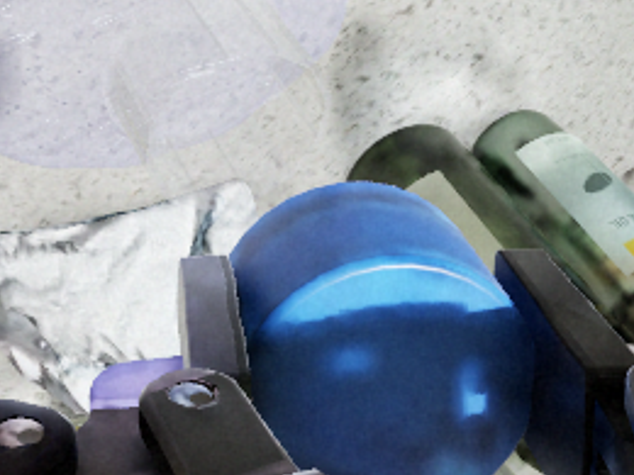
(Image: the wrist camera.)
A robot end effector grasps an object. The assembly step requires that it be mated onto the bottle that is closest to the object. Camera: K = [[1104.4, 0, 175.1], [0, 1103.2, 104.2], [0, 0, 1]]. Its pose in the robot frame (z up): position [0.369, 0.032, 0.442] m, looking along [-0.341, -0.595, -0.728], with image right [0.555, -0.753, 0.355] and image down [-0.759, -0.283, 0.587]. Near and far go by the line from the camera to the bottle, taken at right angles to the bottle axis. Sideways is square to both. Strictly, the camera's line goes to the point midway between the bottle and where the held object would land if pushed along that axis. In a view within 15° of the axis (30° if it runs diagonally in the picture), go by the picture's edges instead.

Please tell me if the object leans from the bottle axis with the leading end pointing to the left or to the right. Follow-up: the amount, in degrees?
5° right

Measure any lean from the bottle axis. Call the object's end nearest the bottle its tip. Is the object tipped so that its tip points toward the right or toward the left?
Its tip points toward the right.

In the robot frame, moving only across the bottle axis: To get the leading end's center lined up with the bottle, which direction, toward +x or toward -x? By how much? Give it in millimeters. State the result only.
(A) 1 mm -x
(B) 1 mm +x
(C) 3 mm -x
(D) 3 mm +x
D

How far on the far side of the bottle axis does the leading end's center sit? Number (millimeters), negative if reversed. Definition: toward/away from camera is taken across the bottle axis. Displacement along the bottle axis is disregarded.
5

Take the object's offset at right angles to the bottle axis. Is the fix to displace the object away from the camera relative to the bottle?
No

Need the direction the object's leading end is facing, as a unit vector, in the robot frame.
[-0.11, -0.41, -0.90]

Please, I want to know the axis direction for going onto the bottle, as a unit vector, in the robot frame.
[0.00, 0.00, -1.00]

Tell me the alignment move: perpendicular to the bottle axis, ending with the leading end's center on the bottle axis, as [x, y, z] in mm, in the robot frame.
[3.1, 4.3, 0.0]

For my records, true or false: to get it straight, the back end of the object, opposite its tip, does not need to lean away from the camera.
False

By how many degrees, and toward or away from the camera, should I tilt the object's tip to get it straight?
25 degrees, toward the camera.
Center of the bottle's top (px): [240, 133]
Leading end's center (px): [344, 301]
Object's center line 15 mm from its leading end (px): [367, 353]
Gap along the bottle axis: 38 mm
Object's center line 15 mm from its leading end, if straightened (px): [392, 375]
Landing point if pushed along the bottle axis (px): [247, 152]
